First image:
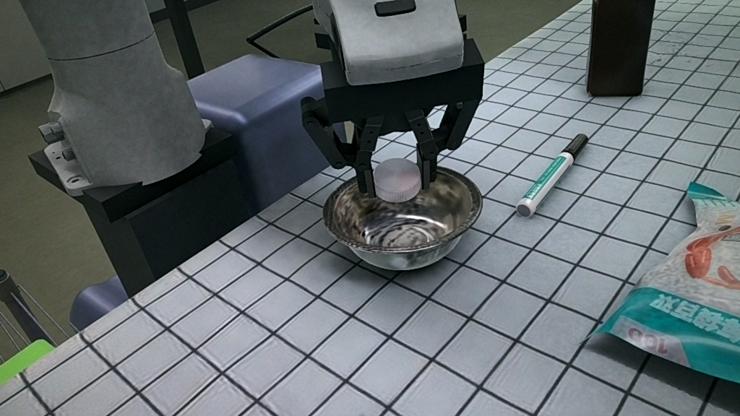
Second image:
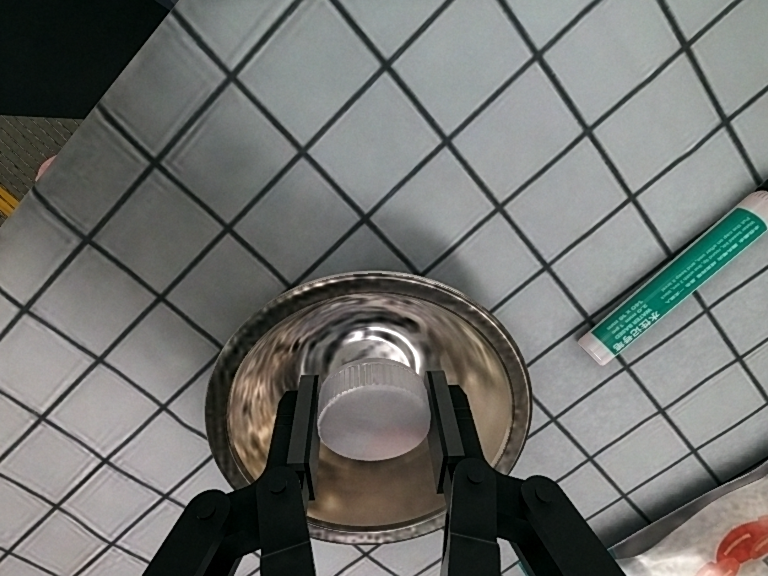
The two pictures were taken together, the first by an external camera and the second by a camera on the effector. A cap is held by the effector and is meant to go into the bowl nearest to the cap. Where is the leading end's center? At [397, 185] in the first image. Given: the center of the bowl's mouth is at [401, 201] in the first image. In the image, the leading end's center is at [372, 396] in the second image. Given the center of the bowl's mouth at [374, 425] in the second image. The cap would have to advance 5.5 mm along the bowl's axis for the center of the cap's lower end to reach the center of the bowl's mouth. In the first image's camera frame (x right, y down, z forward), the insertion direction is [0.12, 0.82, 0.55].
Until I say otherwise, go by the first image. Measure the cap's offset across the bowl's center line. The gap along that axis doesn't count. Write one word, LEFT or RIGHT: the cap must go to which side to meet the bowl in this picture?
RIGHT
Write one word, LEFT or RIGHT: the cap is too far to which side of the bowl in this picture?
LEFT
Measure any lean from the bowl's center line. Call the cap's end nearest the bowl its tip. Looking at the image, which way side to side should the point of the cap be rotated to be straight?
Right
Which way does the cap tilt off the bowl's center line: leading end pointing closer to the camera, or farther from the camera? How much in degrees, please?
farther, 13°
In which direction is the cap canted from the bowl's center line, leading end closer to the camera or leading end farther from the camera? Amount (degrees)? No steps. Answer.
farther, 13°
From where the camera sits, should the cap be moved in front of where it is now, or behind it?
in front
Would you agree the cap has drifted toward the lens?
No
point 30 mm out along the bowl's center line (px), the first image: [398, 171]
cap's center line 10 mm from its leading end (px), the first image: [396, 177]
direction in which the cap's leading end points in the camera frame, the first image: [0.09, 0.68, 0.73]
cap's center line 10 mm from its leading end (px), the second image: [373, 417]
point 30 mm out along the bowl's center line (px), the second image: [377, 482]
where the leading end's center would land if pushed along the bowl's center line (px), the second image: [372, 388]
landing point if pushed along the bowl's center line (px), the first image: [397, 190]
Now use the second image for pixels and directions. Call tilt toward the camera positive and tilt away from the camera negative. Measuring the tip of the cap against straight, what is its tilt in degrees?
+13°
